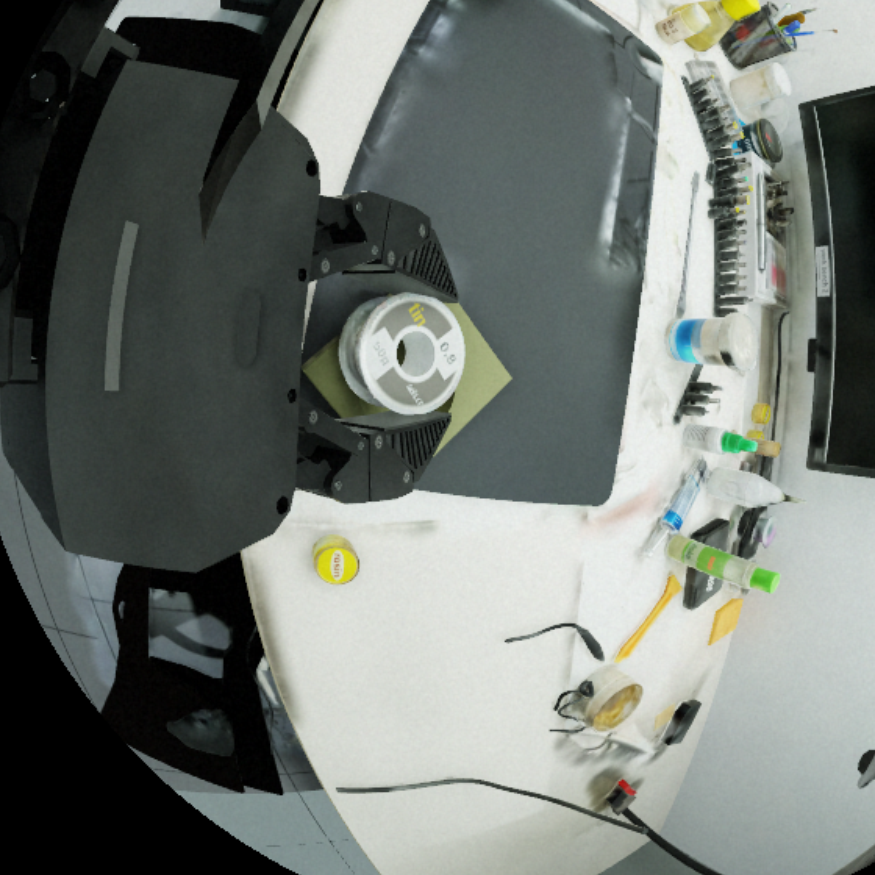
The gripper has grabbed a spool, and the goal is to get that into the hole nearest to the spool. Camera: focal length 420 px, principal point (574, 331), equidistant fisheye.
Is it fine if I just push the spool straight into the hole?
Not yet. Tilt the spool's rear end 12.9° left, pivoting on its leading end. Move the spool 12.5 mm right and 18.2 mm down in the image. Then slide it straight in.
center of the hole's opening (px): (407, 385)
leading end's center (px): (388, 352)
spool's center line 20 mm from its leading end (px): (405, 354)
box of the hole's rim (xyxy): [356, 332, 455, 436]
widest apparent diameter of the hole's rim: 105 px
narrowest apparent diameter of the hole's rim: 98 px
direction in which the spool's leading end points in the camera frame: [-0.78, -0.01, 0.62]
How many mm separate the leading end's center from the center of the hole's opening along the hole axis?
Can't tell exactly from this far: probably 0 to 12 mm. A closer look would settle it.
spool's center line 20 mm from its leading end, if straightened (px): (397, 353)
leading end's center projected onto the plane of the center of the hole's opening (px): (385, 351)
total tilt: 13.0°
